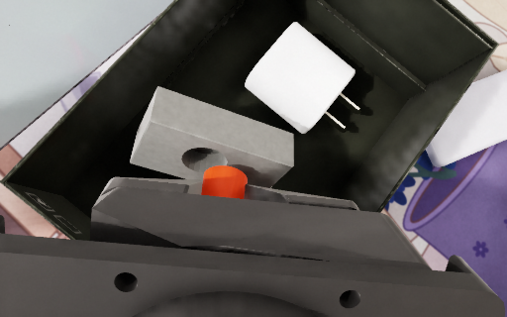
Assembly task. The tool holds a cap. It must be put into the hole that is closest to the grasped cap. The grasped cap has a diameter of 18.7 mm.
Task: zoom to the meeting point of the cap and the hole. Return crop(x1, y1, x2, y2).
crop(170, 80, 320, 230)
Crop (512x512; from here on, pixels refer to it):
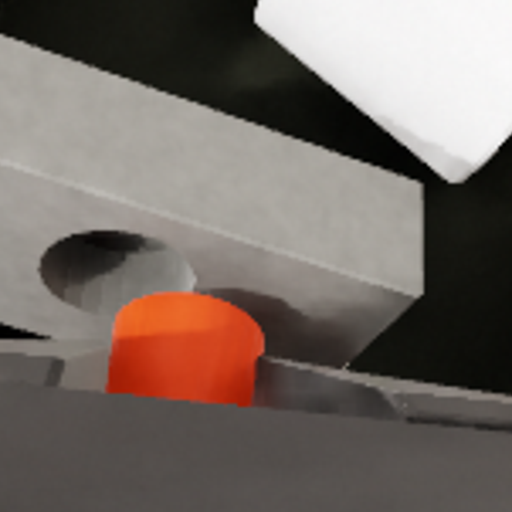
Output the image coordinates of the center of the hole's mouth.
(116, 276)
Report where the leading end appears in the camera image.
(189, 335)
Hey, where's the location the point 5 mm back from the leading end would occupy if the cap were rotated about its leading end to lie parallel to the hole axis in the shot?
(185, 370)
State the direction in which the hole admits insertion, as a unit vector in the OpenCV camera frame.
[0.05, -0.83, 0.56]
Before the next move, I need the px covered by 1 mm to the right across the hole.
8.2
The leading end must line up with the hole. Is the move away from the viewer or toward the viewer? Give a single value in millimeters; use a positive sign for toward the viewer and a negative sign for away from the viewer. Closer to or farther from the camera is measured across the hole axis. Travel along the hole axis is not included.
2.7
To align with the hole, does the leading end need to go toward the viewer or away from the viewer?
Toward
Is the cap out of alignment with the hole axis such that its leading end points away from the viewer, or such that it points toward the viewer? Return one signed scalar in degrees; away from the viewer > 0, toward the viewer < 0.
1
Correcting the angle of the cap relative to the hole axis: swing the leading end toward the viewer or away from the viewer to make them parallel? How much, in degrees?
1 degree toward
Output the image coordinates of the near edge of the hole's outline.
(120, 230)
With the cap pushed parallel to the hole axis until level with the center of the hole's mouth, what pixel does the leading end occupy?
(192, 296)
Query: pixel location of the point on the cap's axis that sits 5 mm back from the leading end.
(183, 369)
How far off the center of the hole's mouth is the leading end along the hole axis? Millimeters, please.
5.7 mm
